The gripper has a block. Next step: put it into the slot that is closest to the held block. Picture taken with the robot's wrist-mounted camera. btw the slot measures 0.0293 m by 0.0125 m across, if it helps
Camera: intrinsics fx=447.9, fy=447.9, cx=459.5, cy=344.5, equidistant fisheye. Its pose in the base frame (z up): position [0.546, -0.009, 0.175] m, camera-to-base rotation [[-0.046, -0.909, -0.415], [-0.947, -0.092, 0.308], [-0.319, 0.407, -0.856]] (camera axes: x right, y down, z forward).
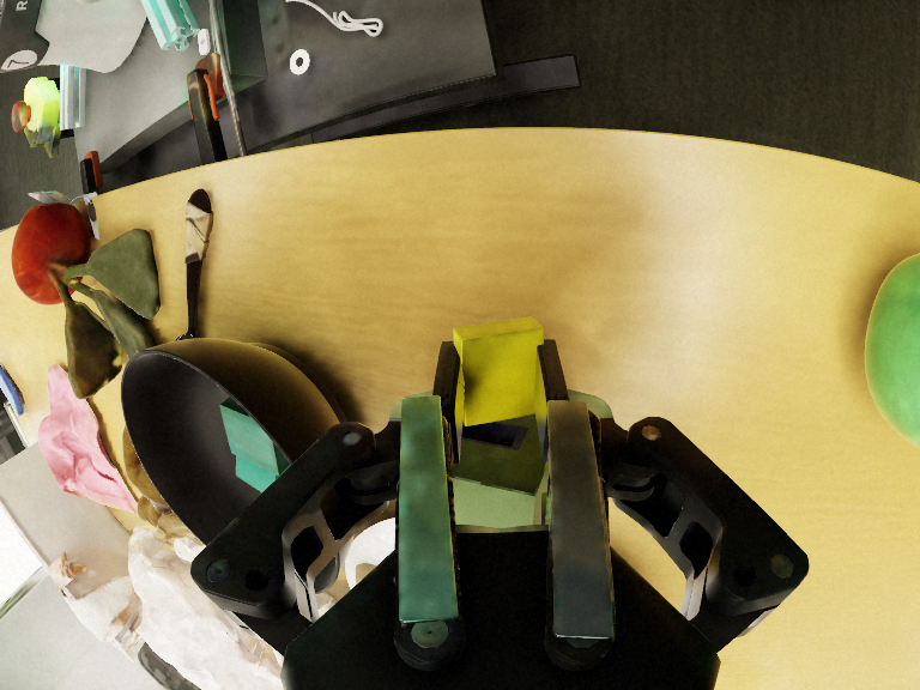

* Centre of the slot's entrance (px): (479, 430)
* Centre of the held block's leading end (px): (498, 412)
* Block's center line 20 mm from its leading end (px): (498, 362)
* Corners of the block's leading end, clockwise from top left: (457, 411), (529, 398), (540, 413), (464, 427)
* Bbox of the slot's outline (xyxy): [438, 415, 520, 447]
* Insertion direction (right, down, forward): [0.03, 0.91, 0.42]
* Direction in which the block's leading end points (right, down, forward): [0.04, 0.92, 0.40]
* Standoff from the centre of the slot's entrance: 12.9 mm
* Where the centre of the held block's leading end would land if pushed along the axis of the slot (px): (498, 441)
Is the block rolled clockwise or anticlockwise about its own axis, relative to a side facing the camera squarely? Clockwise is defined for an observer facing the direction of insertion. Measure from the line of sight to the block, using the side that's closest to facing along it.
Anticlockwise
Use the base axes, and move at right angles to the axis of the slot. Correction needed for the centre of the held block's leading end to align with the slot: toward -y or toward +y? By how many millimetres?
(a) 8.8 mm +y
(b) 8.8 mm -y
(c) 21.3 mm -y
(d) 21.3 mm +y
a
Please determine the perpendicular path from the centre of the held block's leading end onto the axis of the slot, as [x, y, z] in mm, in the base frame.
[0.1, 8.8, -5.1]
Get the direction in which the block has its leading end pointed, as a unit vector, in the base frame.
[-1.00, 0.00, 0.02]
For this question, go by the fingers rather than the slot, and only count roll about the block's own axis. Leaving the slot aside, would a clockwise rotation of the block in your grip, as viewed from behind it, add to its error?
No
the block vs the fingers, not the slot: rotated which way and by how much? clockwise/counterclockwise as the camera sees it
counterclockwise, 17°
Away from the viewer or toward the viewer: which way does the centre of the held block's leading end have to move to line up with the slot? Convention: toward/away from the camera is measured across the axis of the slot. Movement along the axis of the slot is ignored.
Away
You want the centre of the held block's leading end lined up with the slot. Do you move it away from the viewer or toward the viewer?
Away
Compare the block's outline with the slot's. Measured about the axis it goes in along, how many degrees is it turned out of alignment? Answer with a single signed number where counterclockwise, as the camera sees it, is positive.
+36 degrees
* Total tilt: 2 deg
